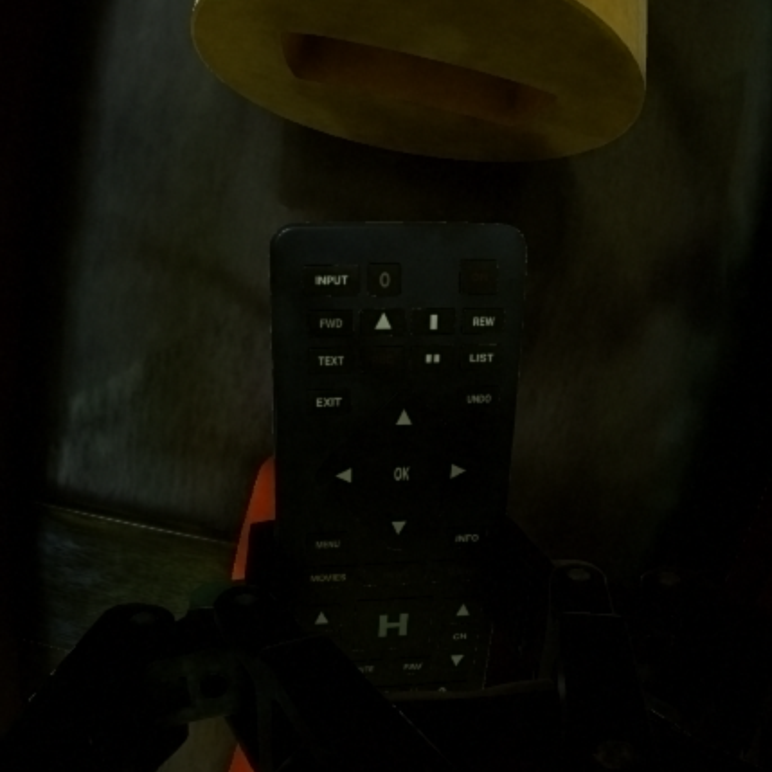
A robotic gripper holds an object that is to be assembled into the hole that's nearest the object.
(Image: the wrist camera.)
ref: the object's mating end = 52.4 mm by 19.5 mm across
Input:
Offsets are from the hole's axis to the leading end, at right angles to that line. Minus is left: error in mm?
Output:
0.9 mm

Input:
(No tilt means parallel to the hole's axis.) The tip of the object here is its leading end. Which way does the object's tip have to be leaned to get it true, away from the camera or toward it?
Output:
Away

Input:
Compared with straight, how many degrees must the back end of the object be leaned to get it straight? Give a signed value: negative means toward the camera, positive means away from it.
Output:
-13°

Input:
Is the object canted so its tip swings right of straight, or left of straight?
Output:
Left

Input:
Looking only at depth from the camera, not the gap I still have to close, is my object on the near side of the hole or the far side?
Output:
It's on the far side.

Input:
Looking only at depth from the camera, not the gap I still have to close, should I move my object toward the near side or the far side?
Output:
Toward the near side.

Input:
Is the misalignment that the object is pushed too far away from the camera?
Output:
Yes
